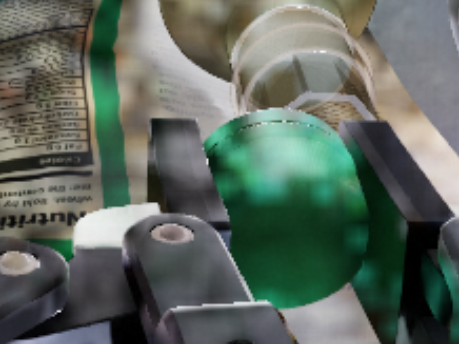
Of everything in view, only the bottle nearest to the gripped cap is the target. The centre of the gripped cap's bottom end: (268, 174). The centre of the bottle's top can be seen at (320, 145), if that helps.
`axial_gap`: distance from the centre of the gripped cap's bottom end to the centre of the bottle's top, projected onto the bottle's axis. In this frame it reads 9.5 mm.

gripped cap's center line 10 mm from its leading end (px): (279, 215)
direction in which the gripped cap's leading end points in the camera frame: [-0.06, -0.56, 0.83]
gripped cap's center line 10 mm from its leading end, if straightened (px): (277, 211)
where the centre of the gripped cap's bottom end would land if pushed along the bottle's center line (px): (261, 142)
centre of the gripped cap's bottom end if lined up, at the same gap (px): (331, 176)

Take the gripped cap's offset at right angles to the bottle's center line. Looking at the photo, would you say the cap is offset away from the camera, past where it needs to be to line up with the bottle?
No

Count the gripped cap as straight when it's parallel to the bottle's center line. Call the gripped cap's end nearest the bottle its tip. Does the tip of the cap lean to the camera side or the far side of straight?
It leans to the camera side, by 5°.

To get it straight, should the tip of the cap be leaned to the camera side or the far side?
Lean it 5° to the far side.
